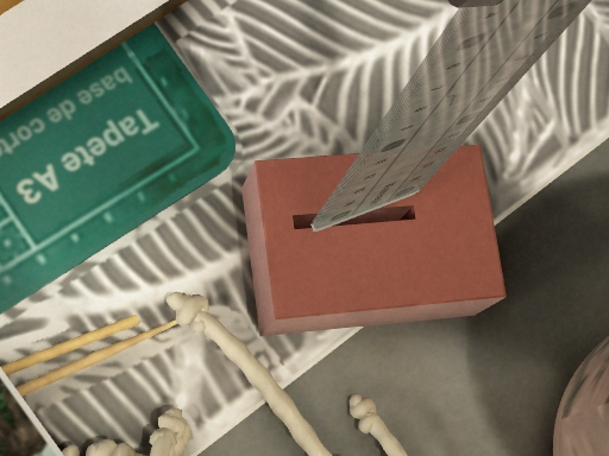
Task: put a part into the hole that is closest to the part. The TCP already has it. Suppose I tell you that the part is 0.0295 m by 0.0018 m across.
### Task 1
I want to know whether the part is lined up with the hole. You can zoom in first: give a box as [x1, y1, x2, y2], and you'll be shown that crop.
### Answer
[260, 70, 550, 360]
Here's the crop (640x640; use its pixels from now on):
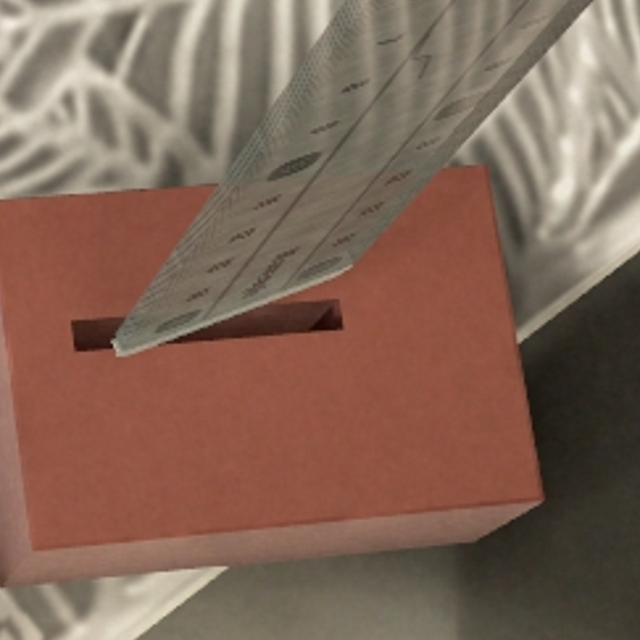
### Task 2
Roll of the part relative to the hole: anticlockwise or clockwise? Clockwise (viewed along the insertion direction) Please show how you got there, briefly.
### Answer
Across its leading end, its midline runs from [224, 302] to [231, 316]
Matched to the hole, that would run from [227, 301] to [229, 317]
So it's rolled about 16° anticlockwise
=> Anticlockwise
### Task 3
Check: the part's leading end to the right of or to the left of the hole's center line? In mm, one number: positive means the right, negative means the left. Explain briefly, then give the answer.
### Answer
Leading end at [228, 309], hole at [208, 325]
Gap along the axis ≈ 2.7 mm
Pushed straight in, it lands at [222, 315]
Its miss has a component of 14.3 px to the right
Scale that way ≈ 8.65 px/mm
Offset = 14.3 / 8.65 = 1.7 mm
=> 1.7
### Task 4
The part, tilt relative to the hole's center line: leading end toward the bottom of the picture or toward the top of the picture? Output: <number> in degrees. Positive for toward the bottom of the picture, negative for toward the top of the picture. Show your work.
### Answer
Leading end at [228, 309]
50 mm back along its center line: [347, 160]
If it were straight, that would be at [346, 172]
The difference has a component of 12.6 px toward the top of the picture
At about 9.99 px/mm, that's 12.6 / 9.99 = 1.3 mm
Its tail end leans asin(1.3 / 50) = 1° that way, so its leading end points toward the bottom of the picture
=> 1
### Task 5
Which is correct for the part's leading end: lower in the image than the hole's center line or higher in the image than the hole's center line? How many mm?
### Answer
1.2 mm higher
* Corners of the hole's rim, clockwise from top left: [70, 320], [339, 298], [343, 329], [74, 352]
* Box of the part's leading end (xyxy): [110, 260, 343, 360]
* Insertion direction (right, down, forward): [-0.18, 0.25, 0.95]
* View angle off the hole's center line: 20 degrees
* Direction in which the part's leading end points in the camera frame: [-0.18, 0.27, 0.95]
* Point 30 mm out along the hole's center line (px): [272, 250]
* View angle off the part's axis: 21 degrees
